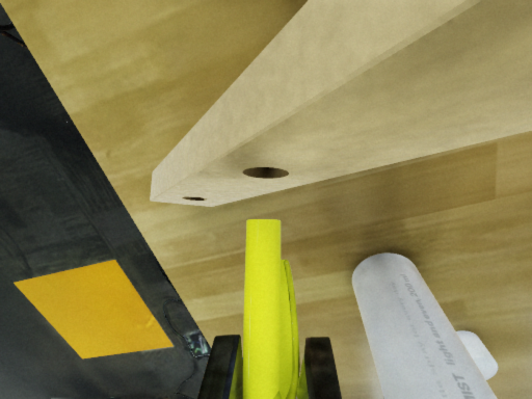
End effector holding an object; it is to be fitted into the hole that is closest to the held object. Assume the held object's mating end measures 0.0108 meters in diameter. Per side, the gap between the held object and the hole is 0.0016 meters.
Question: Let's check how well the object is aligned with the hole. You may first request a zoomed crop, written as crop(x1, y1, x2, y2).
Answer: crop(110, 110, 370, 370)
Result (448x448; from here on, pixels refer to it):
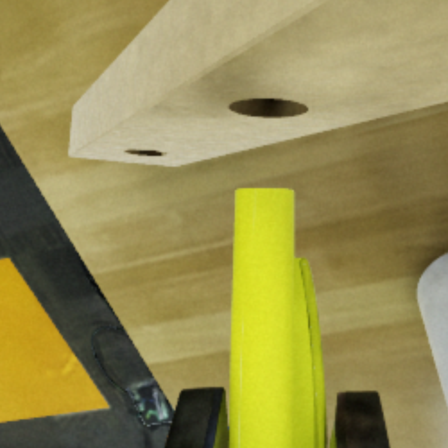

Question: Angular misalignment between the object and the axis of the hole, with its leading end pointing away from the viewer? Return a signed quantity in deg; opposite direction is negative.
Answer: -1

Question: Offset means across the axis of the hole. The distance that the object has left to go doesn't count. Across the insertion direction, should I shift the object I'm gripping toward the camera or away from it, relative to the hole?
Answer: I should shift it toward the camera.

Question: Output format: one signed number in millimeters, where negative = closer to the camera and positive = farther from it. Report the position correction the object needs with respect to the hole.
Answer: -4.8

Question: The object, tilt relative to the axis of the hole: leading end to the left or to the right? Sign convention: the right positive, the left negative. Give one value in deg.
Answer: -1

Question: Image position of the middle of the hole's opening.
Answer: [268, 108]

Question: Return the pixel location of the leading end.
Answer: [264, 189]

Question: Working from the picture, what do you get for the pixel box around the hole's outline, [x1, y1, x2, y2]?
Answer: [228, 98, 308, 117]

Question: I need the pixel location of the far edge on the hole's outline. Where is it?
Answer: [268, 117]

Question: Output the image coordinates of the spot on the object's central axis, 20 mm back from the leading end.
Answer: [264, 303]

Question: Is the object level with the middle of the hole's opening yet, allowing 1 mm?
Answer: No

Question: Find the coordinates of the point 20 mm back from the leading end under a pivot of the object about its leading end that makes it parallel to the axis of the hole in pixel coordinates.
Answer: [261, 303]

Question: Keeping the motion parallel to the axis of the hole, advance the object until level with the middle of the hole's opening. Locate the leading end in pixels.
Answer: [267, 115]
